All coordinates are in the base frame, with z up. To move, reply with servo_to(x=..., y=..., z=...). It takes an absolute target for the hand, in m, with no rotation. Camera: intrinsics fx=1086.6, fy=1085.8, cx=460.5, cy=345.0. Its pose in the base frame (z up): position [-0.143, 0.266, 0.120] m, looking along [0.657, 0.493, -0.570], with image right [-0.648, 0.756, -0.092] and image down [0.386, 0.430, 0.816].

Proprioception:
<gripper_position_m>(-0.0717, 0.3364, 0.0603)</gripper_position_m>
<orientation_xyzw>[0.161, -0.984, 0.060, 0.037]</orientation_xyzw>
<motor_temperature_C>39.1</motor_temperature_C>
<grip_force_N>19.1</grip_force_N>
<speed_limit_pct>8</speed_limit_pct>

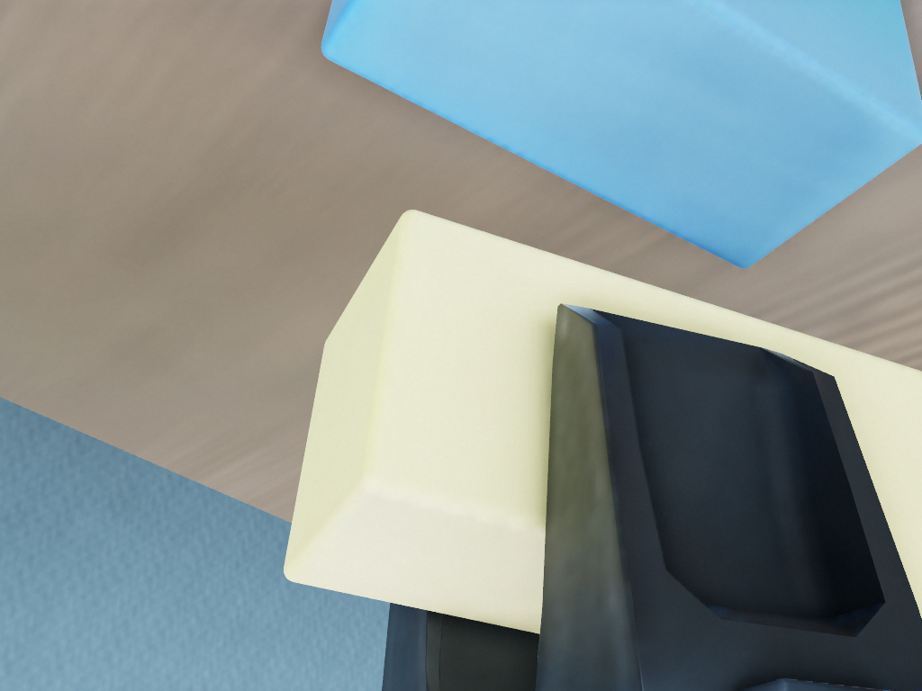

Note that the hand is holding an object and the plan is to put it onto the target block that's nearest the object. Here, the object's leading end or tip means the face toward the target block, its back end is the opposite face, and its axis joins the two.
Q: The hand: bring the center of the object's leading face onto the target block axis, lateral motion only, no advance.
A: servo_to(x=-0.0861, y=0.3217, z=0.0603)

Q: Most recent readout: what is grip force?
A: 19.1 N

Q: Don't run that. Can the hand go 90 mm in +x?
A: servo_to(x=0.0183, y=0.3364, z=0.0603)
